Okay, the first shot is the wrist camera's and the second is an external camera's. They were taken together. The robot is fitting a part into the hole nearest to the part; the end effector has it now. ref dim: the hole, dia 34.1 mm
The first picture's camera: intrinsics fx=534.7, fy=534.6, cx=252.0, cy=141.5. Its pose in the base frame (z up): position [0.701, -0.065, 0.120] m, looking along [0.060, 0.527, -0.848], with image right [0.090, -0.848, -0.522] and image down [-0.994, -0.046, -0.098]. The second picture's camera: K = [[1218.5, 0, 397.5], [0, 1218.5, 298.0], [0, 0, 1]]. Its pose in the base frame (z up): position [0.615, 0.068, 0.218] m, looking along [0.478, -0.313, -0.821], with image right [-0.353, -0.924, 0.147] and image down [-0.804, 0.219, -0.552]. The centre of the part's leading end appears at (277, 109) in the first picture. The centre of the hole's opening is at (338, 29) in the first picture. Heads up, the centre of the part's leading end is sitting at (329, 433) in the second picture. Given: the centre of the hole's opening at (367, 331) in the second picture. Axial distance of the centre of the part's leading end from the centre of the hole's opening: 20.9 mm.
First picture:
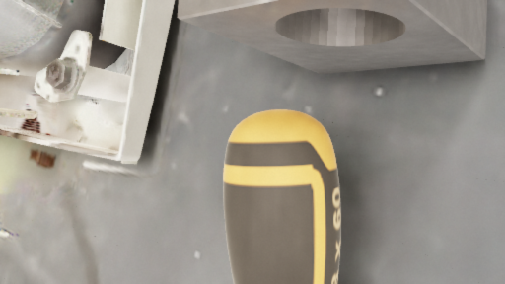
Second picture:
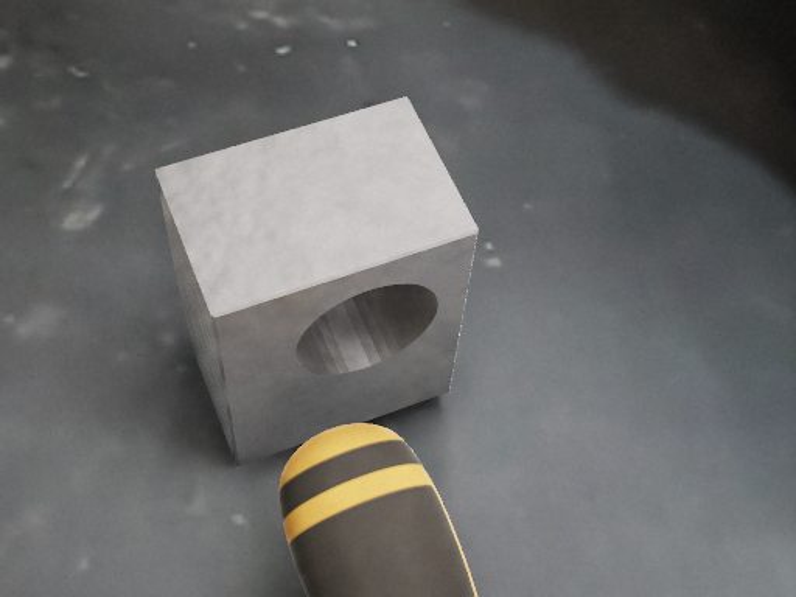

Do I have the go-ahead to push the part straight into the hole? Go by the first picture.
No. Swing the part's back end 5° left and 8° towards the camera, pivoting on its leading end. Move the part 15.2 mm right and 7.7 mm towards the camera. Then guide it straight in.
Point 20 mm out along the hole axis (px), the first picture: (335, 104)
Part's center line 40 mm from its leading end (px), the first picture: (282, 252)
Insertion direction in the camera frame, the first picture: [0.06, -1.00, 0.08]
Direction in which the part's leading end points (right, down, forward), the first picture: [-0.03, -1.00, -0.05]
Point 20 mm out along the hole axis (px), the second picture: (402, 406)
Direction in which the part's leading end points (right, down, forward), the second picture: [-0.37, -0.87, 0.33]
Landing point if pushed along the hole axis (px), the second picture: (294, 351)
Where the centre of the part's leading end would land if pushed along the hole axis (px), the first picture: (282, 35)

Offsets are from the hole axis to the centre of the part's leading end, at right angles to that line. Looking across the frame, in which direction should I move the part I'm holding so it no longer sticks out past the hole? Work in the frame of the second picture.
To the right.

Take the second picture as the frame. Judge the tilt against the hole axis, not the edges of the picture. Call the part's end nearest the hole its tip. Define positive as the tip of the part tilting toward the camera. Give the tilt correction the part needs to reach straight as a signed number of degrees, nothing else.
-9
